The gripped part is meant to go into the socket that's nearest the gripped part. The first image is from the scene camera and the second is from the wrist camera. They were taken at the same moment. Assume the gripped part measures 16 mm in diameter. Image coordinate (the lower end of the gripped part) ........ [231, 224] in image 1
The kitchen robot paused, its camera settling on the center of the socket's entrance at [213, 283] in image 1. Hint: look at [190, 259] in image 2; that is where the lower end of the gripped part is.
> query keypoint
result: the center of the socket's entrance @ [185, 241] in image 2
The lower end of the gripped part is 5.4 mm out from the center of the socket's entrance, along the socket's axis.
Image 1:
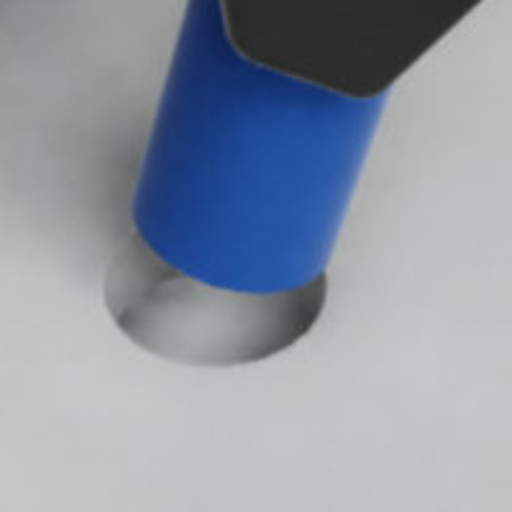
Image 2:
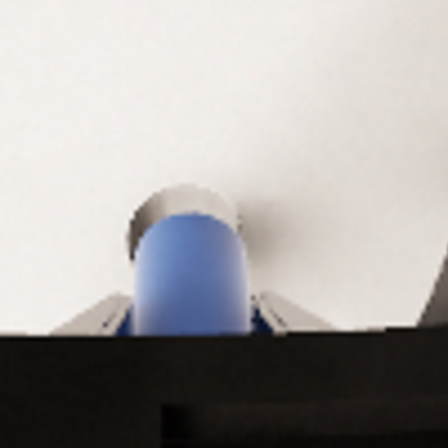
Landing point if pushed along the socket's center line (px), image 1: [232, 273]
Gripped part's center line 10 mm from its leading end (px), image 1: [262, 128]

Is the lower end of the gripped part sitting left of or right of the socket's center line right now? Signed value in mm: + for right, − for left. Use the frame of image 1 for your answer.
2
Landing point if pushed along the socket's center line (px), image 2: [190, 252]

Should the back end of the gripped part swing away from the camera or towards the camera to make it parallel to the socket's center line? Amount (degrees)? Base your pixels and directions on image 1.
Towards, 2°

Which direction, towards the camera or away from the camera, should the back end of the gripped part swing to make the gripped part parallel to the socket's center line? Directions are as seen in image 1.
Towards

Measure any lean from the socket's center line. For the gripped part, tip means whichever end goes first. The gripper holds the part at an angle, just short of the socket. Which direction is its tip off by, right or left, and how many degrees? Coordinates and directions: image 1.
Left, 15 degrees
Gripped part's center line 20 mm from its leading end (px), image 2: [192, 328]
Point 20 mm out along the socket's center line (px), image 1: [205, 93]
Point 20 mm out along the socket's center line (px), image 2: [188, 270]

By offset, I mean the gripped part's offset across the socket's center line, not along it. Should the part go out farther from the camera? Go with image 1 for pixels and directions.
No

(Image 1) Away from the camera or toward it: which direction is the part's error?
Away from the camera.

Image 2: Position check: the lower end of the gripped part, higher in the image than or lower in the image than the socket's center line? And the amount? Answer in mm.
Lower, 2 mm

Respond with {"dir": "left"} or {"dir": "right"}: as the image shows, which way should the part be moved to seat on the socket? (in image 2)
{"dir": "left"}

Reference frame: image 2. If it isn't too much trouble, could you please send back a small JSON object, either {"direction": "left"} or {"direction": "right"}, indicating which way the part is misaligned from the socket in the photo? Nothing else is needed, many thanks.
{"direction": "right"}
